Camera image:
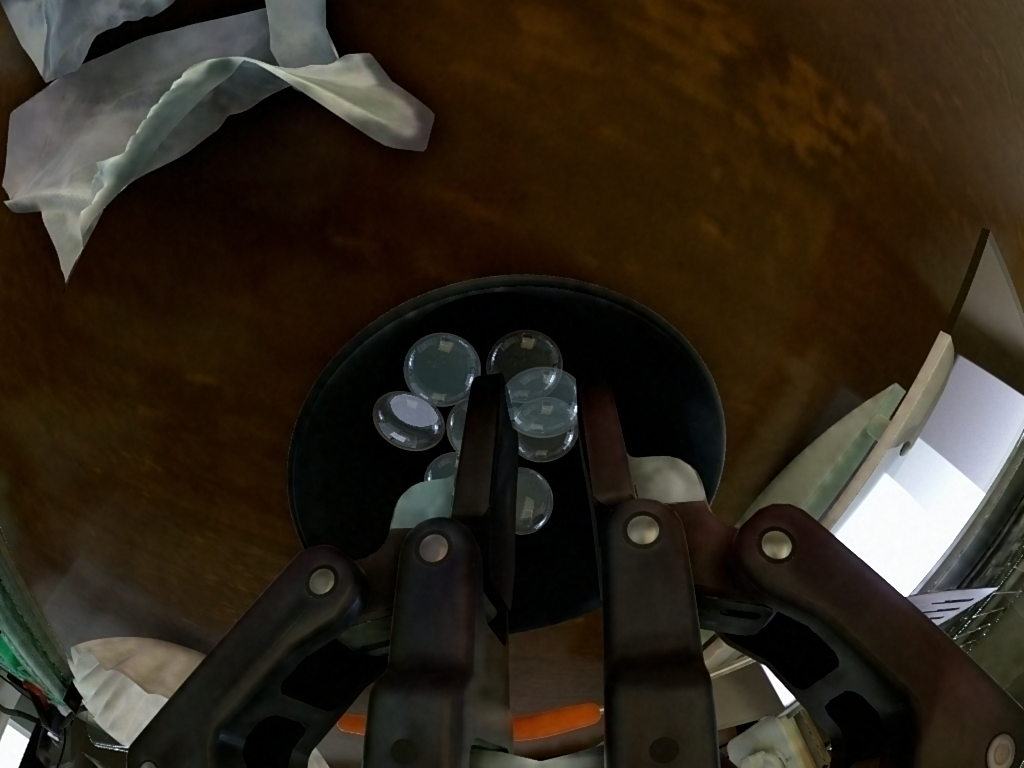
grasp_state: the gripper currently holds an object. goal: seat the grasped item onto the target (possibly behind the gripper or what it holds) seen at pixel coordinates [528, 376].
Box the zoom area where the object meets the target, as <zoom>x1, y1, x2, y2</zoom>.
<zoom>470, 340, 600, 470</zoom>
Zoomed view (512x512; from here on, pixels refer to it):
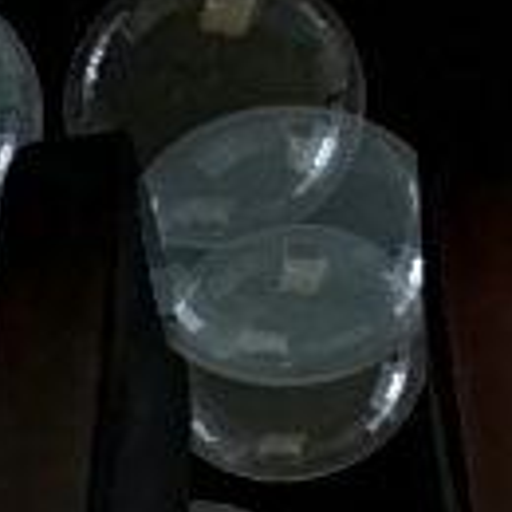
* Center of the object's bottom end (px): [286, 210]
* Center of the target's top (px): [228, 143]
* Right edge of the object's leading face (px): [436, 177]
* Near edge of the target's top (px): [197, 60]
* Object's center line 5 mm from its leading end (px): [288, 268]
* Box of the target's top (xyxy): [134, 54, 322, 227]
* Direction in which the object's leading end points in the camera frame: [0.03, -0.65, 0.76]
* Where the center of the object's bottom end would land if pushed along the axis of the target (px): [274, 177]
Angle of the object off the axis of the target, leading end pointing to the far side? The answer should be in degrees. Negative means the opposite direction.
-12
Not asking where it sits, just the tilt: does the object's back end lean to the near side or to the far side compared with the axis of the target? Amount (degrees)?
Far side, 12°
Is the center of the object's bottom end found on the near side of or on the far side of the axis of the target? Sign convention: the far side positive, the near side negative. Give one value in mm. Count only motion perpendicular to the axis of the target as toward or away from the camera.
3.2
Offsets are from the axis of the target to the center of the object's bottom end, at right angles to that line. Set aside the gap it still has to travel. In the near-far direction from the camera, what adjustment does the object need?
Move it nearer the camera.
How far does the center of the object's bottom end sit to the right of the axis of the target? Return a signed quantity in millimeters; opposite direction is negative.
1.9
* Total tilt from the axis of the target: 17°
